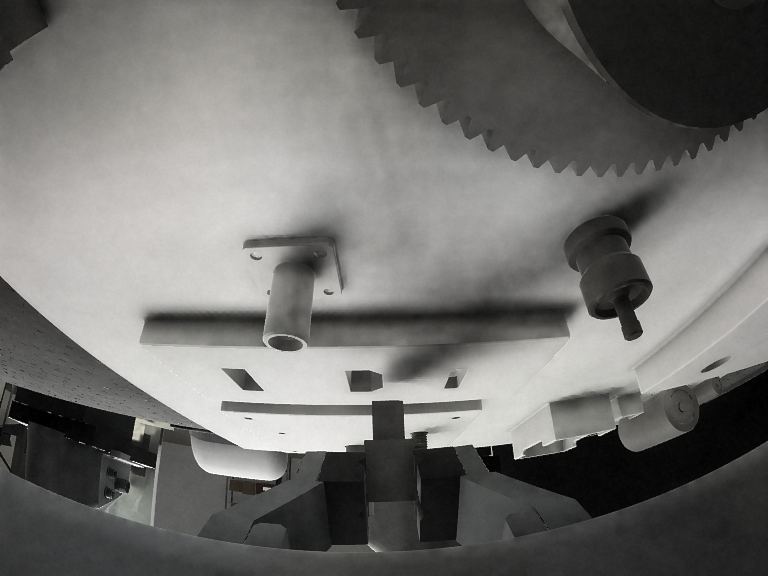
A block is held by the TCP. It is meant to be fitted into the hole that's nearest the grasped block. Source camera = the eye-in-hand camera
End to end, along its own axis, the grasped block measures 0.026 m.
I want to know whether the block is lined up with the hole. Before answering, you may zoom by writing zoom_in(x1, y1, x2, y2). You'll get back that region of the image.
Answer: zoom_in(240, 320, 480, 560)
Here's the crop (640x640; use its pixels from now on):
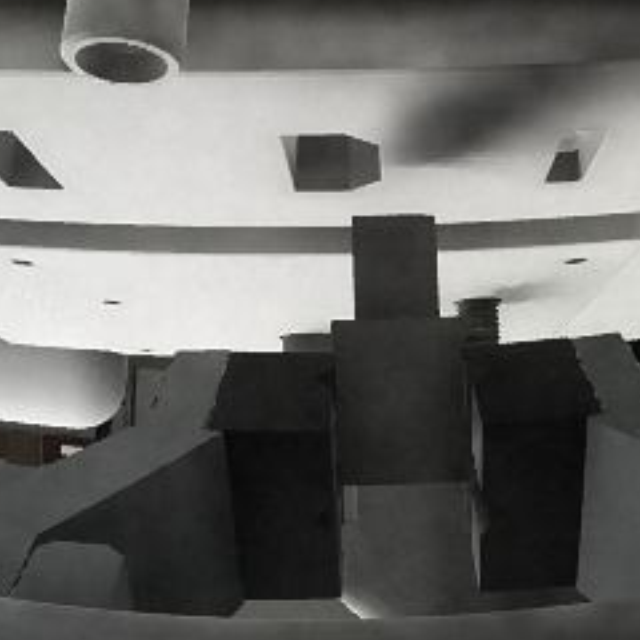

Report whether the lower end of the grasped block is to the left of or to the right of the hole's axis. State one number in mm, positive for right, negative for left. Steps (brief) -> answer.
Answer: Leading end at (392, 224), hole at (333, 166)
Gap along the axis ≈ 7.7 mm
Pushed straight in, it lands at (390, 155)
Its miss has a component of 57.6 px right
Scale that way ≈ 9.24 px/mm
Offset = 57.6 / 9.24 = 6.2 mm
So: 6.2

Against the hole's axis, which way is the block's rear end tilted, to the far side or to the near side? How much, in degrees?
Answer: Far side, 10°

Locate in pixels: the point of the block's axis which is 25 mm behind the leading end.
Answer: (401, 461)

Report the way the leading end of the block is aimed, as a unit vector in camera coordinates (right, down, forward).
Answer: [-0.03, -0.91, 0.42]

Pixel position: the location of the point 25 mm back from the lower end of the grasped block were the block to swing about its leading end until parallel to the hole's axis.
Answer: (400, 463)

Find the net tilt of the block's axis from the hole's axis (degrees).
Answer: 10°
